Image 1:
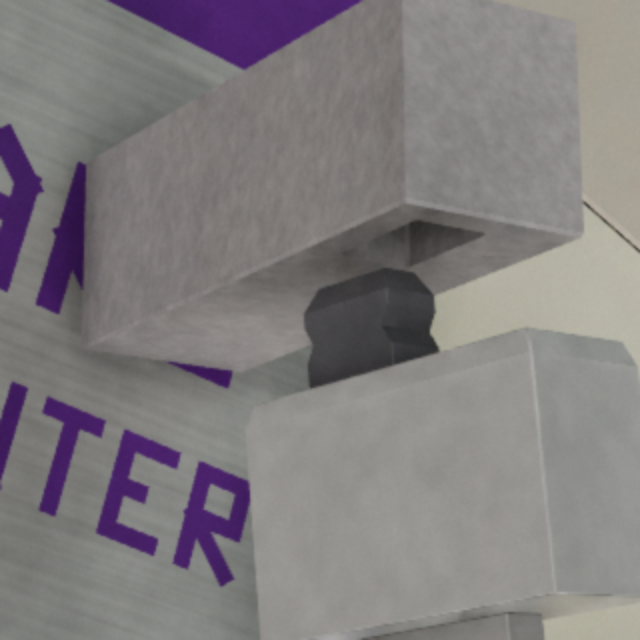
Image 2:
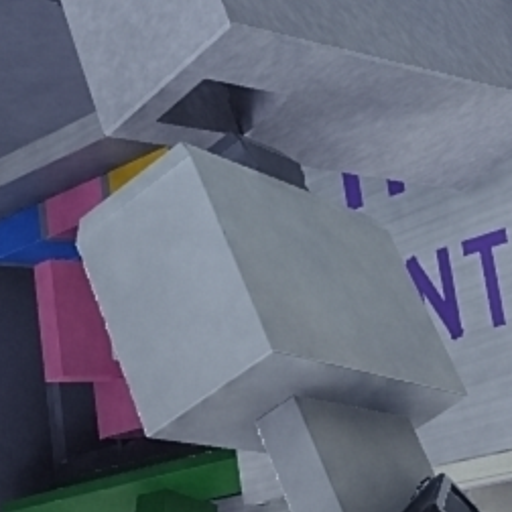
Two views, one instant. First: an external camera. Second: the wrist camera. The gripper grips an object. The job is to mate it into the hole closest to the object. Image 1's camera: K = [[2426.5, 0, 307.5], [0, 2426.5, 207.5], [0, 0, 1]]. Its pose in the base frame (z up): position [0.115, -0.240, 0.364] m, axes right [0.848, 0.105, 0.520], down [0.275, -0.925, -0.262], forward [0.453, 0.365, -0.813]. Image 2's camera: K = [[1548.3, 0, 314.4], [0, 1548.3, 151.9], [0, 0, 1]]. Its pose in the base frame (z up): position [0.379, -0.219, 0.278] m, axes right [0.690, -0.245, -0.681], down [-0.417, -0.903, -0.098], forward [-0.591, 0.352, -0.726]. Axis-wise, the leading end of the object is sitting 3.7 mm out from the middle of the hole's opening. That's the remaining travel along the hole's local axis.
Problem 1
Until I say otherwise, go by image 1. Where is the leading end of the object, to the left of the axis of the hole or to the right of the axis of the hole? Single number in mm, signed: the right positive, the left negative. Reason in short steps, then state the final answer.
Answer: Leading end at (366, 280), hole at (412, 244)
Gap along the axis ≈ 3.7 mm
Pushed straight in, it lands at (365, 249)
Its miss has a component of 46.4 px to the left
Scale that way ≈ 8.61 px/mm
Offset = 46.4 / 8.61 = 5.4 mm
Answer: -5.4

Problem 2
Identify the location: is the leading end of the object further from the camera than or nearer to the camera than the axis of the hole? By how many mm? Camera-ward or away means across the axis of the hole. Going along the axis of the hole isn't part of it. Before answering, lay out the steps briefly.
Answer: Image 1: leading end at (366, 280), hole at (412, 244)
Image 2: leading end at (240, 150), hole at (224, 108)
Let g be the gap along the axis, d the offset away from image 1's camera, and s the offset to the right in image 1
s ≈ -5.4 mm
In image 1 it looks 4.0 mm out along the axis: 0.96 g + 0.29 d = 4.0
In image 2 it looks 0.1 mm across the axis (right is positive): 0.96 d + 0.29 s = 0.1
Solving: g = 3.6 mm, d = 1.7 mm
Answer: further, 1.7 mm

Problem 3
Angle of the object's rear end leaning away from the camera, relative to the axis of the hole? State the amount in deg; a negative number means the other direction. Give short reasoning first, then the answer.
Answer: Leading end at (366, 280)
30 mm back along its center line: (388, 537)
If it were straight, that would be at (368, 536)
The difference has a component of 1.7 px further from the camera
At about 1.56 px/mm, that's 1.7 / 1.56 = 1.1 mm
Its rear end leans asin(1.1 / 30) = 2° that way, so its leading end points nearer to the camera
Answer: 2

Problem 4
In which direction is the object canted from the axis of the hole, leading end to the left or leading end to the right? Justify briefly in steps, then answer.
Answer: Leading end at (366, 280)
30 mm back along its center line: (388, 537)
If it were straight, that would be at (368, 536)
The difference has a component of 19.8 px to the right
At about 8.88 px/mm, that's 19.8 / 8.88 = 2.2 mm
Its rear end leans asin(2.2 / 30) = 4° that way, so its leading end points to the left
Answer: left

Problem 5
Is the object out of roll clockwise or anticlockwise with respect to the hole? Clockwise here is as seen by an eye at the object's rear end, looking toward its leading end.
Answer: clockwise

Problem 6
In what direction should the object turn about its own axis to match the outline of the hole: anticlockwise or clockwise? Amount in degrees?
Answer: anticlockwise, 11 deg
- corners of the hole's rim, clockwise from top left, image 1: (337, 254), (416, 219), (488, 233), (408, 267)
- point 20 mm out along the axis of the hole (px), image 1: (414, 413)
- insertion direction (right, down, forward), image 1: [0.00, -0.95, 0.31]
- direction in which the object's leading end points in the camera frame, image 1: [-0.08, -0.96, 0.27]
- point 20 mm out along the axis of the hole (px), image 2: (273, 242)
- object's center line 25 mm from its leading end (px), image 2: (311, 310)
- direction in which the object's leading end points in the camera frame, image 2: [-0.38, -0.80, 0.47]
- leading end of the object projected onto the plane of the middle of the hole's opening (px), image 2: (231, 126)

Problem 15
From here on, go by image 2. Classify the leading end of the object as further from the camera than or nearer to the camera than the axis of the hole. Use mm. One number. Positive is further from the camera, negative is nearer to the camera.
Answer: 5.7
